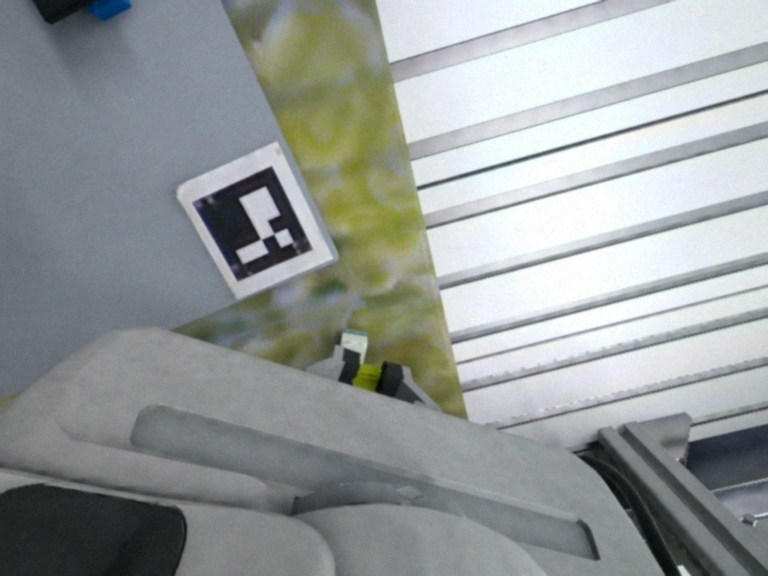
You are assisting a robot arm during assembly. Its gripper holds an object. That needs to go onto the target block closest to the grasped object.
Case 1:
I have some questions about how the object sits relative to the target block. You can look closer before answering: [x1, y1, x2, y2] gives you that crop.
[310, 330, 410, 430]
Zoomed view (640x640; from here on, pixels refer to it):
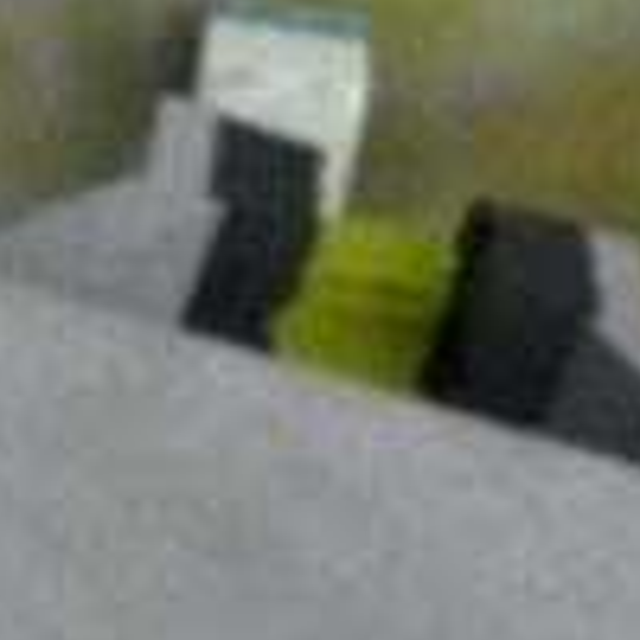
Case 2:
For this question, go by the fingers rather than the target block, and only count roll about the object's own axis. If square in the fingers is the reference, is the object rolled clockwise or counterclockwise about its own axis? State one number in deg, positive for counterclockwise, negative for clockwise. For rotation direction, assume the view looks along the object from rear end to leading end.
8
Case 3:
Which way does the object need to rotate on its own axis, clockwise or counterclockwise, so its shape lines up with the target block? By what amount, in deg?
2° counterclockwise
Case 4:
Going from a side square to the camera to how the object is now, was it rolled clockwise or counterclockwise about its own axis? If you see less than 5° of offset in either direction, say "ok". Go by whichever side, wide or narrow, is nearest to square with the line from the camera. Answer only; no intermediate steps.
Clockwise
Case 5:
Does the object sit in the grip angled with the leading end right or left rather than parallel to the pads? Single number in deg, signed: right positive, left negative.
0
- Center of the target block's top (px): [262, 194]
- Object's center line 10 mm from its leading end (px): [340, 360]
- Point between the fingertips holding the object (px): [368, 227]
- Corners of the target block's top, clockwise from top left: [209, 82], [353, 106], [313, 301], [173, 280]
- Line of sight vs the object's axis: 33°
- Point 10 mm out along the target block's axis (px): [256, 250]
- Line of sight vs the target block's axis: 31°
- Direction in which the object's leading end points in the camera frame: [-0.04, -0.32, 0.95]
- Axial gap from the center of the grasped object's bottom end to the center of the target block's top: 16 mm
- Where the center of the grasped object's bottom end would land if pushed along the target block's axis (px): [345, 199]
